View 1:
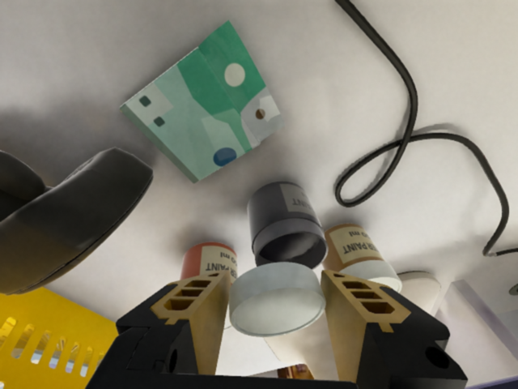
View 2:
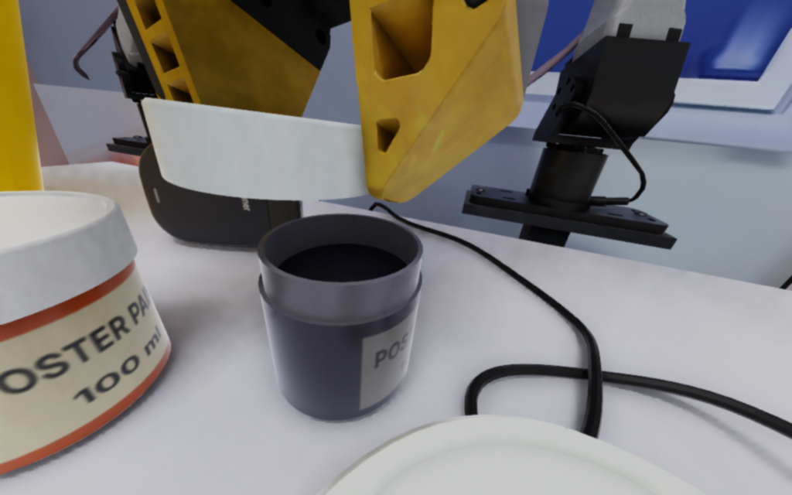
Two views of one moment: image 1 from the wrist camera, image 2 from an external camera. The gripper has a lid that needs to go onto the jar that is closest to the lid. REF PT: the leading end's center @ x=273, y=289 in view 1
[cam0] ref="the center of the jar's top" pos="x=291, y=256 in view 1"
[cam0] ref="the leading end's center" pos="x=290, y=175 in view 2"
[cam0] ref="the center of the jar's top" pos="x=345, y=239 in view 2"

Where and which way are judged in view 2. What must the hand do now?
Shift the lid 1.46 cm right and 0.66 cm toward the camera. Then slide it straight on.
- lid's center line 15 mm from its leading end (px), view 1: x=278, y=314
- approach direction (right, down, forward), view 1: [-0.12, -0.61, 0.78]
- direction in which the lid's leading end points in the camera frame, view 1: [-0.12, -0.59, 0.80]
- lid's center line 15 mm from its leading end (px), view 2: x=286, y=116
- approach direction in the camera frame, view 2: [-0.09, 0.89, 0.45]
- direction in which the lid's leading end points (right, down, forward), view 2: [-0.11, 0.90, 0.42]
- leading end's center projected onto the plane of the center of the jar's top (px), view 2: x=296, y=232
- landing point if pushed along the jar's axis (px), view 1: x=269, y=265
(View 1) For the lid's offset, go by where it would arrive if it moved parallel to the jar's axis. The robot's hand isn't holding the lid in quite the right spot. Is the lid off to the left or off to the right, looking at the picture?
It's off to the left.
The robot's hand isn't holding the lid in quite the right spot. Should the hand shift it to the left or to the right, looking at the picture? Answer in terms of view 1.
It should shift it to the right.
